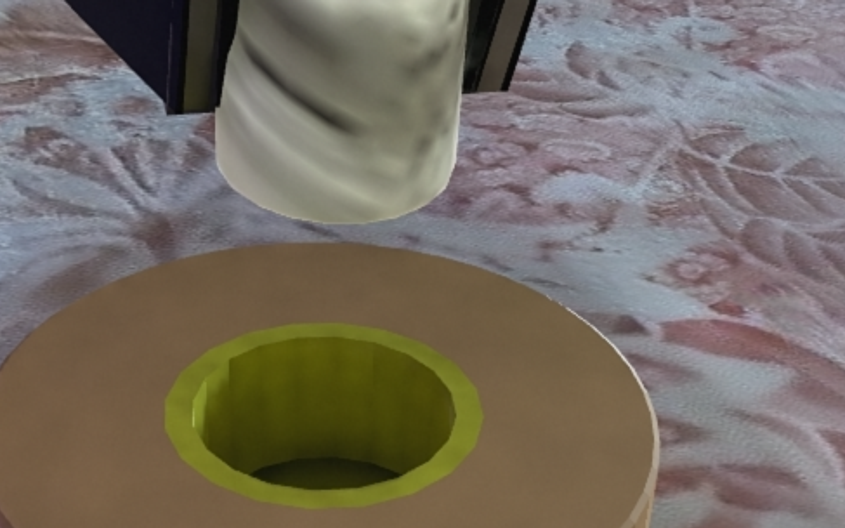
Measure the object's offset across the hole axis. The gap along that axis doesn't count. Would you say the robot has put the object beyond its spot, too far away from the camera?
Yes

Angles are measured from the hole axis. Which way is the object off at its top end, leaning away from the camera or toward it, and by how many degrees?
Toward the camera, 2°

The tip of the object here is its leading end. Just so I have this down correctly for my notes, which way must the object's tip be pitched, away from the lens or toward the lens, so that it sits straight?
Toward

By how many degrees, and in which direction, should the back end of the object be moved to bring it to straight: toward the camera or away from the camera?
2°, away from the camera

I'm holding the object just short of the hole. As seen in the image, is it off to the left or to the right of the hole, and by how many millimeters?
To the right, 0.9 mm

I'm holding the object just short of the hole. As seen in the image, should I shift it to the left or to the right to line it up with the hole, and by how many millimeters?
To the left, 0.9 mm
